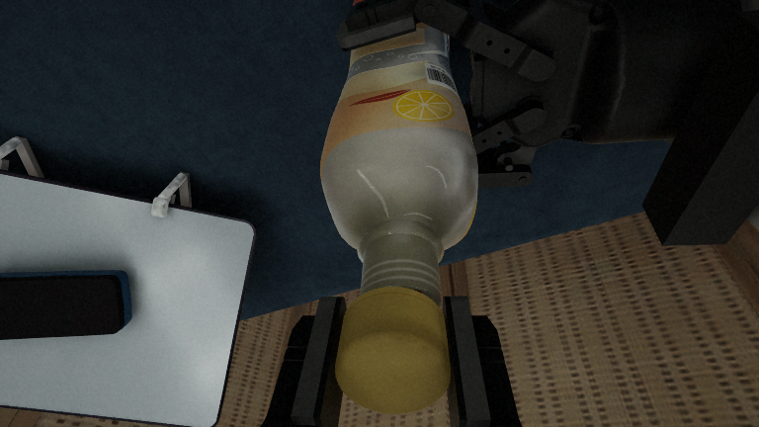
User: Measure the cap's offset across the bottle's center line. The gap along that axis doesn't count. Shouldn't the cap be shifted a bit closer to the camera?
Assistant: No
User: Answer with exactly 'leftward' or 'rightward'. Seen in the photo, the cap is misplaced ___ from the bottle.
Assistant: leftward
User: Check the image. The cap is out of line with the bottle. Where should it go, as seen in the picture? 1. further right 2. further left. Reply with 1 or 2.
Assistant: 1
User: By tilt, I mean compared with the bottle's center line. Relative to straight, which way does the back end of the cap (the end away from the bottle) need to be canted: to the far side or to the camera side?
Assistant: Far side
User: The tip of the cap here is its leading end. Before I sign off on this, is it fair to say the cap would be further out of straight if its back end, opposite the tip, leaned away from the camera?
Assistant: No
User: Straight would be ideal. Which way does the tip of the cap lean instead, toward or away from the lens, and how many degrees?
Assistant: Away from the lens, 19°
